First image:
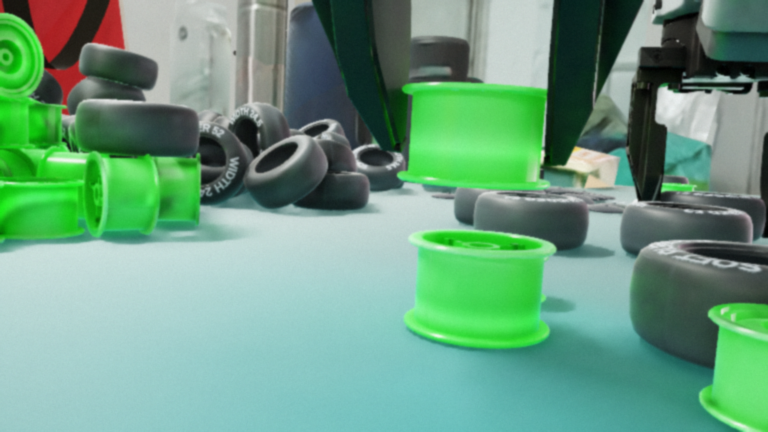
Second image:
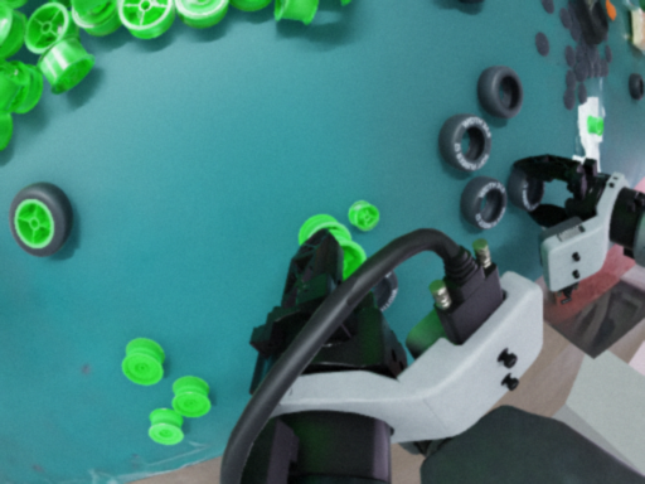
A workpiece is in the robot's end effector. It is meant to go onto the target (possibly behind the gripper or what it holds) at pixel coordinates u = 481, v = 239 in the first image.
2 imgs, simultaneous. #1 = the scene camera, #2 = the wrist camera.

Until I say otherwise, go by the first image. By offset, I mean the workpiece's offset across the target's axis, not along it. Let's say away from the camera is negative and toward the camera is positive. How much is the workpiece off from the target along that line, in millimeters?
+4 mm
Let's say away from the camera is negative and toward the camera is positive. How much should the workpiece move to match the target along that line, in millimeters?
-4 mm
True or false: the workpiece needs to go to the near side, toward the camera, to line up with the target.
False
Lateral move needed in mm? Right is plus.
3 mm
